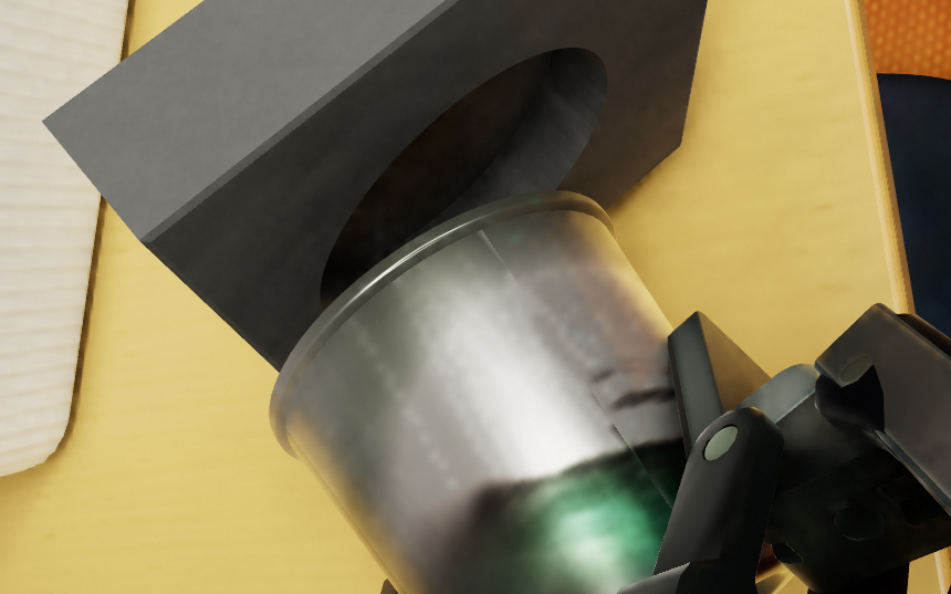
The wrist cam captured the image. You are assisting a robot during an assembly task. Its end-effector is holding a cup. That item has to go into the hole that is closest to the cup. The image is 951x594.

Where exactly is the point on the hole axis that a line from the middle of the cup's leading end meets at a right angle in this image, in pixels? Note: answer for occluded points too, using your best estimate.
[538, 265]

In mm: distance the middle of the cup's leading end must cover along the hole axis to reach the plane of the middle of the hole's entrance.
18.6 mm

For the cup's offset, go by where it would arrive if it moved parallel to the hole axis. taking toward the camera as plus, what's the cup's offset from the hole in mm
+6.7 mm

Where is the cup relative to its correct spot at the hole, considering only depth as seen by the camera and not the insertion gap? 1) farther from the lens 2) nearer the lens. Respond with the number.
2

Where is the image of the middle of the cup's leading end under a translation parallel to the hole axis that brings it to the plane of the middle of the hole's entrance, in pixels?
[383, 259]

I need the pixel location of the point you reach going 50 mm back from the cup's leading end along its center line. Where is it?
[619, 577]

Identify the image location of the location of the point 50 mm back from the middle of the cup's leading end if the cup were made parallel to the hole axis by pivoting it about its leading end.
[651, 556]

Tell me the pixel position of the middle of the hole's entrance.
[471, 196]

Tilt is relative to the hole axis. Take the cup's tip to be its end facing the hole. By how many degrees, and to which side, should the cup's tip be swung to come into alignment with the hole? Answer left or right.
6 degrees, left

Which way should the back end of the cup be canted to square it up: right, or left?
It should be canted right.

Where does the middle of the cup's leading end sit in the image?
[450, 333]

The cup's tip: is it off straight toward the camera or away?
Away, by 9°.

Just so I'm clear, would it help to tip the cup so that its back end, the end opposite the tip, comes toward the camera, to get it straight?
No

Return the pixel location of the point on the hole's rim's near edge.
[423, 130]
